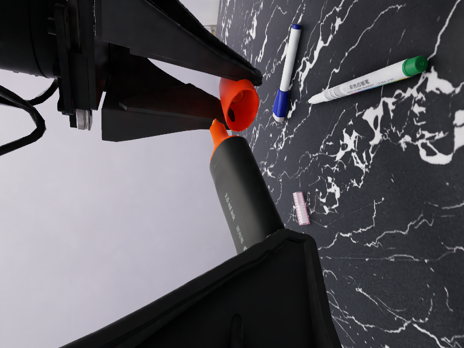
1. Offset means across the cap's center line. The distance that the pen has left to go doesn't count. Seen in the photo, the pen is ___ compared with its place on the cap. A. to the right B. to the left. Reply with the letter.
B
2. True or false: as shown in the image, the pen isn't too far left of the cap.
False
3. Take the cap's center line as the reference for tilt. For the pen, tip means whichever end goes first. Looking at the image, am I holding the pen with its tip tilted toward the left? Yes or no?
Yes
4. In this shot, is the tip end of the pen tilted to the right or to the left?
It's tilted to the left.
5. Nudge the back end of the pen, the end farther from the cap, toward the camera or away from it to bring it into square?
Toward the camera
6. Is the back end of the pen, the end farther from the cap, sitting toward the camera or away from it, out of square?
Away from it
